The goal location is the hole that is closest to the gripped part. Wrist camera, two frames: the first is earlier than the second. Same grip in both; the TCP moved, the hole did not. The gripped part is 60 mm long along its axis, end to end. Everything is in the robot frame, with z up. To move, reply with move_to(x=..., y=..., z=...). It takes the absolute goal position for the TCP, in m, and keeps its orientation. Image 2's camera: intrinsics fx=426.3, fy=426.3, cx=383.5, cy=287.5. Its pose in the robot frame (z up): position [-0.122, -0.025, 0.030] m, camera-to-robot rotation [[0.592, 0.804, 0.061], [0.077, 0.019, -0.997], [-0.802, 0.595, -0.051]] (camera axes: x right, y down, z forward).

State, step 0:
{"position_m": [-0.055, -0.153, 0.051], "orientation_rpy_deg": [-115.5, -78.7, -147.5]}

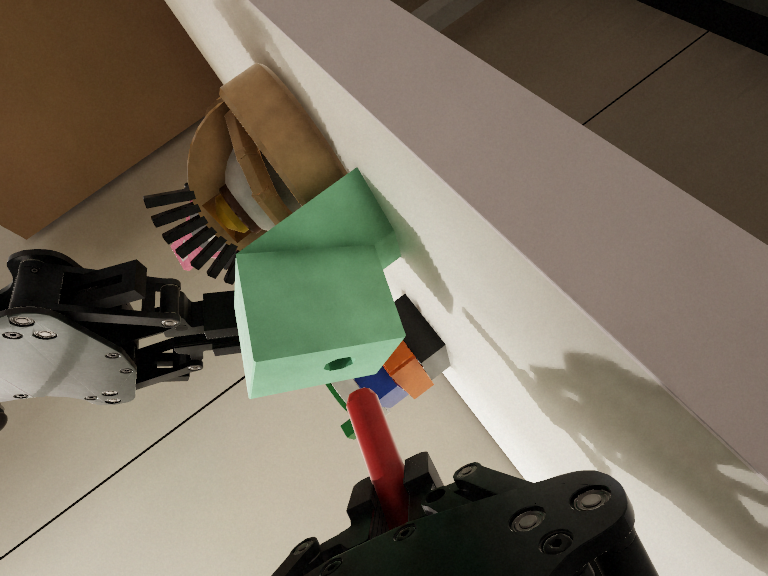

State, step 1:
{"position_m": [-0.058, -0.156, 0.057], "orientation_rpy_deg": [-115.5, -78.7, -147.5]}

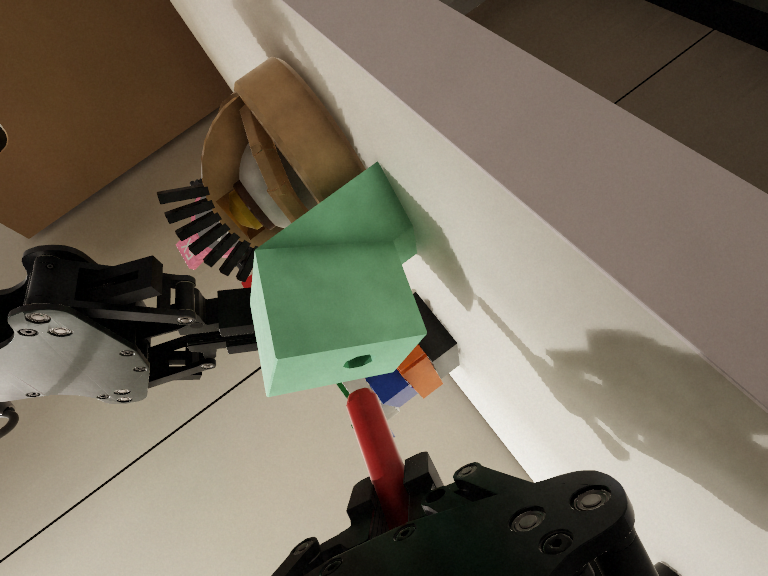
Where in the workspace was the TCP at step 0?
[-0.055, -0.153, 0.051]
